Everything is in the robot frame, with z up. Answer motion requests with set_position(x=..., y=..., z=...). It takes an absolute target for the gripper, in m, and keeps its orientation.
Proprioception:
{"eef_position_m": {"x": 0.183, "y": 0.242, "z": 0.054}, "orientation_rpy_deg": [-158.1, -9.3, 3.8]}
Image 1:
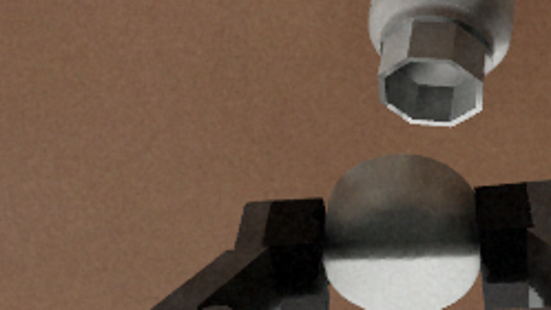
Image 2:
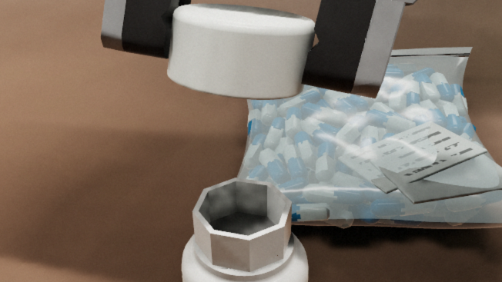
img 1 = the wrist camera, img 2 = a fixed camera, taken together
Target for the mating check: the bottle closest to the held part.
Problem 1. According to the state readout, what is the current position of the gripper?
{"x": 0.183, "y": 0.242, "z": 0.054}

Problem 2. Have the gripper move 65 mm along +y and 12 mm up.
set_position(x=0.183, y=0.307, z=0.066)
